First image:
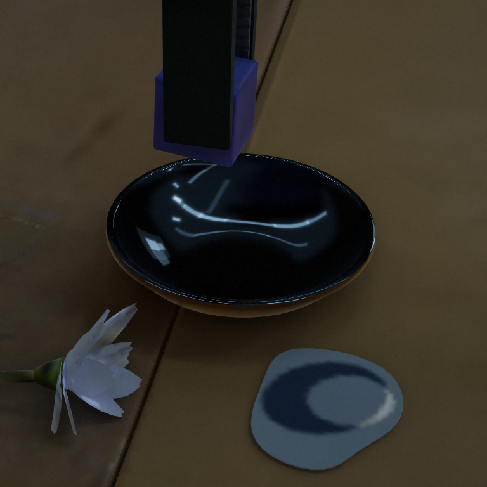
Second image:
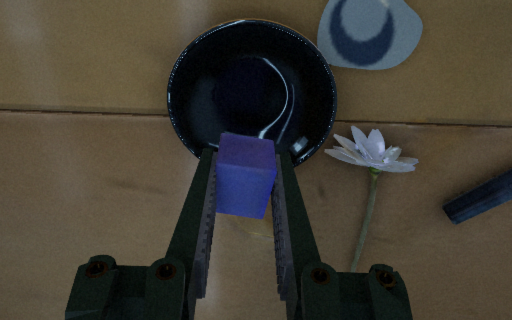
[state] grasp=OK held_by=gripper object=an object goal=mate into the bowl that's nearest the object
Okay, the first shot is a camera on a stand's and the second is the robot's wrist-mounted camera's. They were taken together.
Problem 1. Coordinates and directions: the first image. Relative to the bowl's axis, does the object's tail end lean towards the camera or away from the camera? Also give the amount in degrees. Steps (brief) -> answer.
If it were straight, the object would be seen about 59° from end-on
It's seen about 59° from end-on
Its tail end leans 59 - 59 = 0°
Answer: 0°
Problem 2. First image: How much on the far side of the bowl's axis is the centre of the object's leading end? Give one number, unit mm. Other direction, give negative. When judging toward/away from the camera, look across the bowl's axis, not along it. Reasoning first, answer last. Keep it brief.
The first image: leading end at (205, 141), bowl at (241, 222)
The second image: leading end at (242, 158), bowl at (252, 109)
Let g be the gap along the axis, d the offset away from the first image's camera, and s the offset to the right in the first image
s ≈ -14.8 mm
In the first image it looks 28.7 mm out along the axis: 0.83 g + 0.56 d + 0.01 s = 28.7
In the second image it looks -6.7 mm across the axis (right is positive): -1.0 d - 0.09 s = -6.7
Solving: g = 29.3 mm, d = 8.0 mm
Answer: 8.0
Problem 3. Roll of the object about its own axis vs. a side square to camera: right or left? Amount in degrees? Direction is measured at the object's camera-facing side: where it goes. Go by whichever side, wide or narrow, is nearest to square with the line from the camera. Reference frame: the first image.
left, 20°
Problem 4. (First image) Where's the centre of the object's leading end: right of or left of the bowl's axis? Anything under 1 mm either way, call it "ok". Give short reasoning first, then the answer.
Leading end at (205, 141), bowl at (241, 222)
Gap along the axis ≈ 29.4 mm
Pushed straight in, it lands at (202, 208)
Its miss has a component of 39.5 px left
Scale that way ≈ 2.68 px/mm
Offset = 39.5 / 2.68 = 14.7 mm
Answer: left
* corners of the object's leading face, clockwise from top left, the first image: (181, 115), (256, 132), (230, 168), (152, 150)
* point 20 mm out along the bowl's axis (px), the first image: (244, 177)
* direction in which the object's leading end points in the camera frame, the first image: [-0.05, 0.82, 0.56]
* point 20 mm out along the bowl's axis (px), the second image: (253, 125)
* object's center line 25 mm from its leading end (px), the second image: (241, 186)
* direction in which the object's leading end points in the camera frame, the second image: [-0.01, -0.54, 0.84]
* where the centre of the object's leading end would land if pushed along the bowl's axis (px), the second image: (242, 133)
